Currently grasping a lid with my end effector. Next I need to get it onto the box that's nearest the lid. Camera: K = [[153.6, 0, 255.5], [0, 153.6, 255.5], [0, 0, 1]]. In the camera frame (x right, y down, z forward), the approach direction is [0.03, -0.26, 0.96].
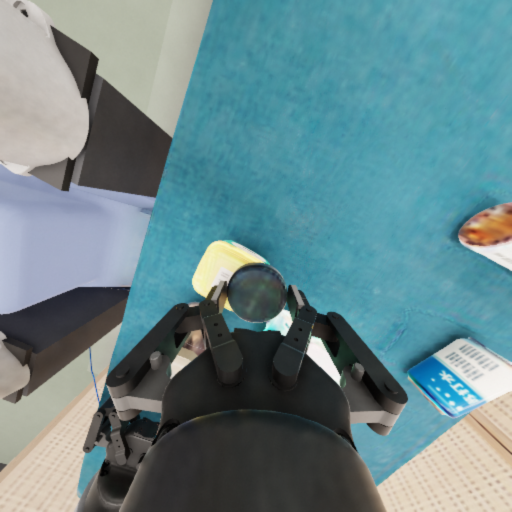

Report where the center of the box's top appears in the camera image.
[233, 283]
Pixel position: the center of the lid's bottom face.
[256, 290]
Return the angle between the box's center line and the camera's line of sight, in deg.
27°
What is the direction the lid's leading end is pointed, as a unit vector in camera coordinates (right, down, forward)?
[0.02, -0.24, 0.97]
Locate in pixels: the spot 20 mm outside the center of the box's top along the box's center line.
[229, 292]
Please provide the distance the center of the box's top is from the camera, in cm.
18.1 cm
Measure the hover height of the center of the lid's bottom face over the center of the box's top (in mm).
2 mm
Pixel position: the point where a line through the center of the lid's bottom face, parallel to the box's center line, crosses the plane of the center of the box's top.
[256, 289]
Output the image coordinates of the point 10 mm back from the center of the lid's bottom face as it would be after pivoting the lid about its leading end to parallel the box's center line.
[256, 294]
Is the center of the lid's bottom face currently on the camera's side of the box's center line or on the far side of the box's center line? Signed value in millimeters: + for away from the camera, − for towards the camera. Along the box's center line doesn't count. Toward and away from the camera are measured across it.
1
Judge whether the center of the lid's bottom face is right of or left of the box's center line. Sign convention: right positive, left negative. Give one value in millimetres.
28
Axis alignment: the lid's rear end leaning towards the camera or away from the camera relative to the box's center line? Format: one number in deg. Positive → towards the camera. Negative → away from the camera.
1
